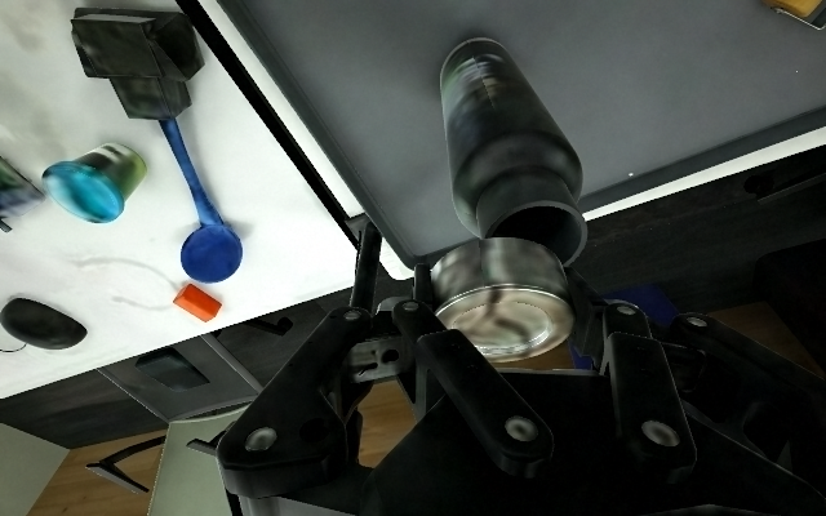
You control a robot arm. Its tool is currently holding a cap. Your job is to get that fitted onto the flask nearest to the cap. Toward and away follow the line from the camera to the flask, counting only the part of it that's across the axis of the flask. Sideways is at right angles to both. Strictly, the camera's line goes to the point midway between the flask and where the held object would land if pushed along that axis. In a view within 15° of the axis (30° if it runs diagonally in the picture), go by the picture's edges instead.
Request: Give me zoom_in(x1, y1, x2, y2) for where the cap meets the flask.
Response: zoom_in(340, 90, 680, 430)
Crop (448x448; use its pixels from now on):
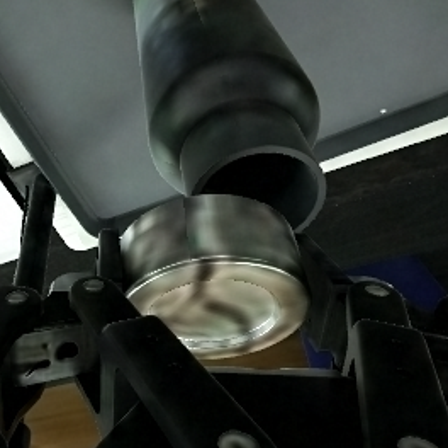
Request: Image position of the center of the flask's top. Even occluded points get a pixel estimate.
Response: (256, 202)
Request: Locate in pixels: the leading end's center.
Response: (203, 254)
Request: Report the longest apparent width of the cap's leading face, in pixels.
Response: 178
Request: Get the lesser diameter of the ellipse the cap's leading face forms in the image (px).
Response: 107
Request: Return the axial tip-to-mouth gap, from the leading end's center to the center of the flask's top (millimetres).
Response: 24.3
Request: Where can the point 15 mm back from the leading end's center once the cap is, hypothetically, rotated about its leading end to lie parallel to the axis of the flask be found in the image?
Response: (210, 289)
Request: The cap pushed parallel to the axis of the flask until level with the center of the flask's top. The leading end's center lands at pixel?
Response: (193, 206)
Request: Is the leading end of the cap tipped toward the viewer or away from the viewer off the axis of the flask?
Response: toward
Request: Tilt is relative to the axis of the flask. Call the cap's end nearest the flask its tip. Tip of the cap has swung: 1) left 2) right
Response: 2
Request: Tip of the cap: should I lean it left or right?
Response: Left.
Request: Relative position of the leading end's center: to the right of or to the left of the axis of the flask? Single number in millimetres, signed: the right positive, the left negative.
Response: -21.4
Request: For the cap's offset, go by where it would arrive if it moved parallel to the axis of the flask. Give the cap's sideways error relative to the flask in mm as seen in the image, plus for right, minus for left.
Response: -21.4 mm
